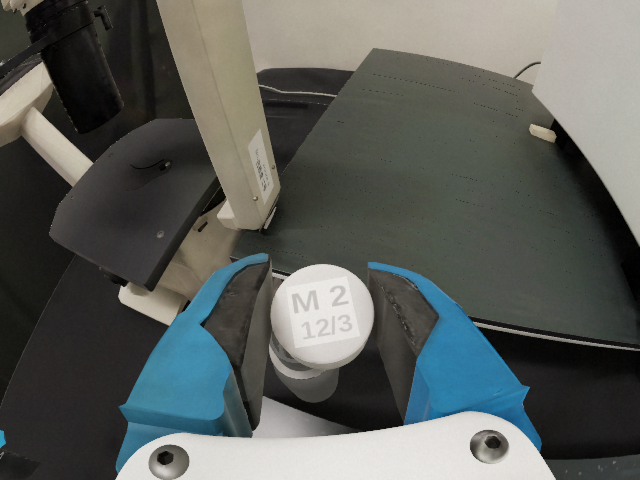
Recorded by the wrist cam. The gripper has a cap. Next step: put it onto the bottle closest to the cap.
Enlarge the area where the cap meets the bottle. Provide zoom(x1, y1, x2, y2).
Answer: zoom(210, 220, 430, 440)
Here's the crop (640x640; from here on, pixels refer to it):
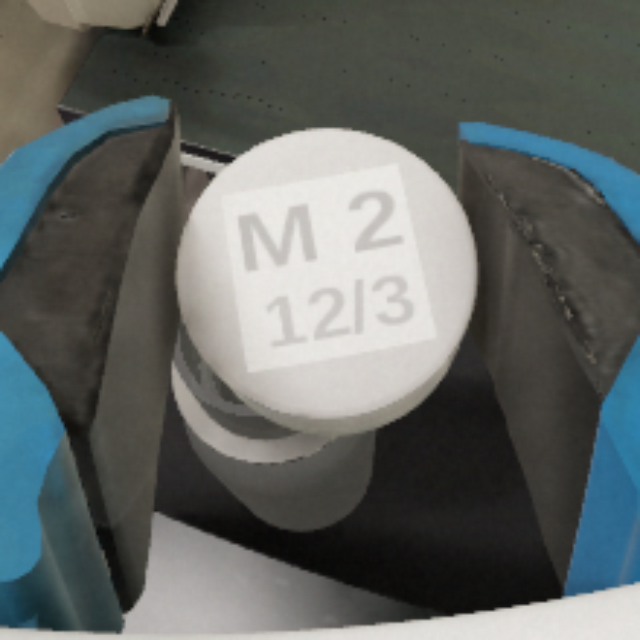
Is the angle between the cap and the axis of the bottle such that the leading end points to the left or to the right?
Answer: Right
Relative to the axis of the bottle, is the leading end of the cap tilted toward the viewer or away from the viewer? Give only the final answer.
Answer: Away
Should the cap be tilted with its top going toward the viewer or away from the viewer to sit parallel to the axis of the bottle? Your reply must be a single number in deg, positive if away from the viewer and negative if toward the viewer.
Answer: 9
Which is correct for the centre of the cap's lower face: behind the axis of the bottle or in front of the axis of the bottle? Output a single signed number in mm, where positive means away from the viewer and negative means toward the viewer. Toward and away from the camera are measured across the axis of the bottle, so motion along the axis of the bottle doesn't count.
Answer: -11.2
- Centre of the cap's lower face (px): (333, 306)
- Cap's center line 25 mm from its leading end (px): (326, 269)
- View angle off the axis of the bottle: 20°
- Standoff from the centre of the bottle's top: 36.3 mm
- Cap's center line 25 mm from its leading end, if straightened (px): (327, 241)
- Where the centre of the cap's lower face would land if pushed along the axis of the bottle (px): (338, 368)
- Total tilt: 9°
